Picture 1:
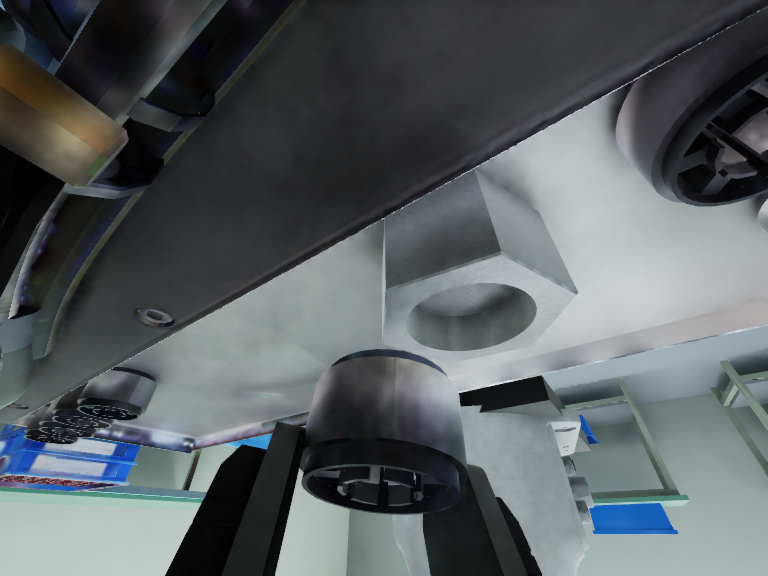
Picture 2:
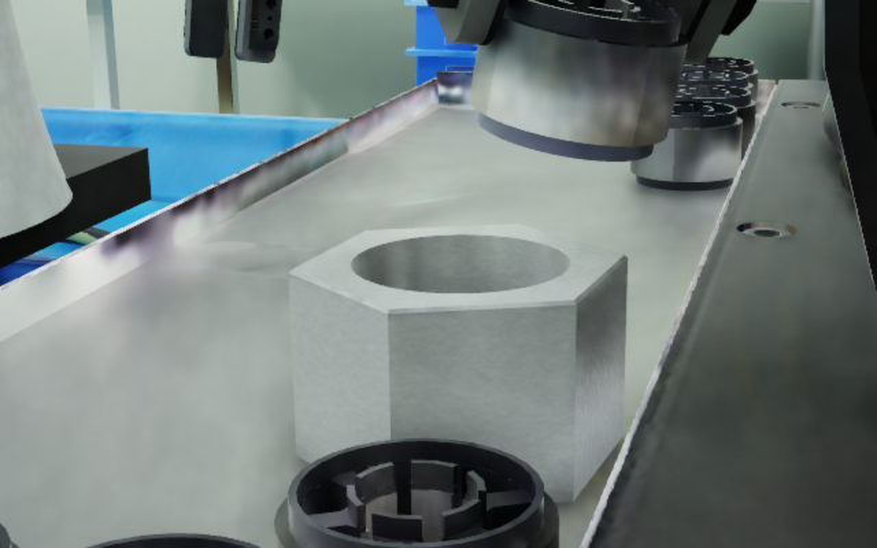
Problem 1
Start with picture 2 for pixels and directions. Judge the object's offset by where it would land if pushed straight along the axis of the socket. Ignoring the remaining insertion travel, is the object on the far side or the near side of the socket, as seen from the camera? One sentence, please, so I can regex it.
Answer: It is on the far side.

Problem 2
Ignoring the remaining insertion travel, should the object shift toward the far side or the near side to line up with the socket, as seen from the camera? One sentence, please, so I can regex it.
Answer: It should shift toward the near side.

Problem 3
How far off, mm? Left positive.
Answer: -18.2 mm

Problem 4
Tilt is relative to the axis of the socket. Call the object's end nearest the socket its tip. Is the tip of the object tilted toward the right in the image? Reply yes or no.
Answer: no

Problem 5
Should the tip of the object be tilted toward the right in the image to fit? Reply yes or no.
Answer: yes

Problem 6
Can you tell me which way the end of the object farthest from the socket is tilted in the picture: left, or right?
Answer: Right

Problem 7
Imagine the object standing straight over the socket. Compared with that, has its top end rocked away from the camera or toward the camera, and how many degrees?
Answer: Toward the camera, 4.5 degrees.

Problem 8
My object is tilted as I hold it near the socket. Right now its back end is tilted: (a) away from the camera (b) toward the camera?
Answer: b
